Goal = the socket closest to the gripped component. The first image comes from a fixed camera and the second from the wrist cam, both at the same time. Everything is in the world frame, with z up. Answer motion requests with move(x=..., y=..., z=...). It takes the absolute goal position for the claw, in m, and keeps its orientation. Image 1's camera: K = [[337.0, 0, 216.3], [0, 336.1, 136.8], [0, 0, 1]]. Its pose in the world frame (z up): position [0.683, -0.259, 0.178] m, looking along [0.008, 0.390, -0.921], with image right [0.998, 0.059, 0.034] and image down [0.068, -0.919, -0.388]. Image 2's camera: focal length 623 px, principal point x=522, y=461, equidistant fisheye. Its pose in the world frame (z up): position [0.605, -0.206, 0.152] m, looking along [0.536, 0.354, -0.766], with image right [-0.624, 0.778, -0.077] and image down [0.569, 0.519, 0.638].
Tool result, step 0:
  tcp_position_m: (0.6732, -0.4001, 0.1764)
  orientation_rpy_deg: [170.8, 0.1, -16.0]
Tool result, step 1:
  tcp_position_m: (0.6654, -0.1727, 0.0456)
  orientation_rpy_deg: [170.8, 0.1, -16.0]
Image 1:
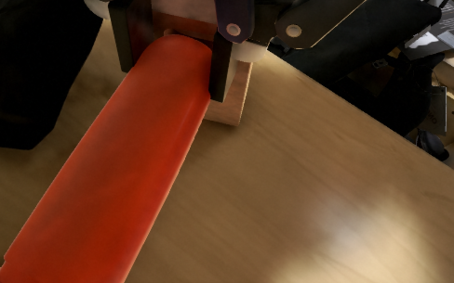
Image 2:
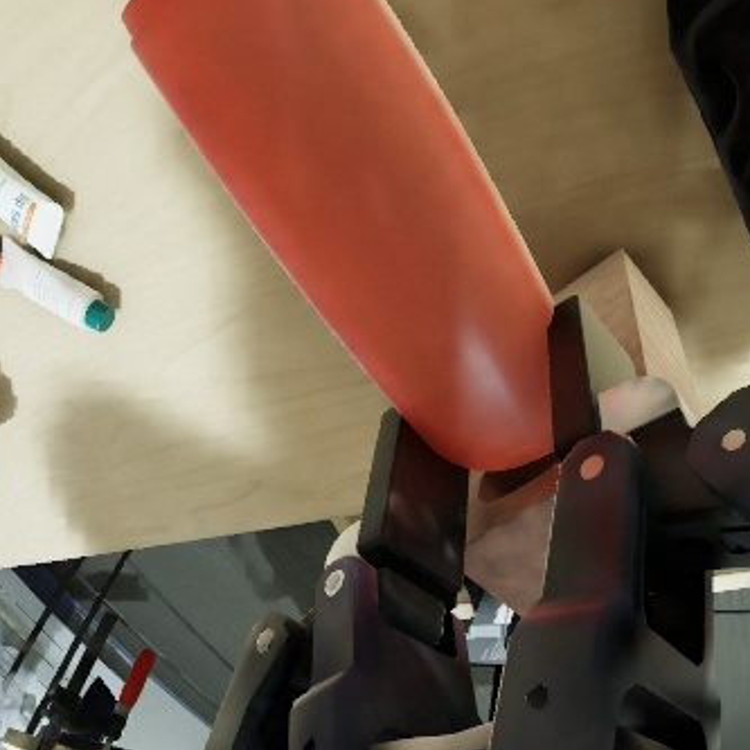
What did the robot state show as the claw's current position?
(0.6654, -0.1727, 0.0456)
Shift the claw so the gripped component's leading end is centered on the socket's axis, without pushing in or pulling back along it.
move(x=0.6667, y=-0.1730, z=0.0421)
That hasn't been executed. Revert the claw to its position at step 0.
move(x=0.6732, y=-0.4001, z=0.1764)
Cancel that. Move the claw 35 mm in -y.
move(x=0.6654, y=-0.2077, z=0.0456)
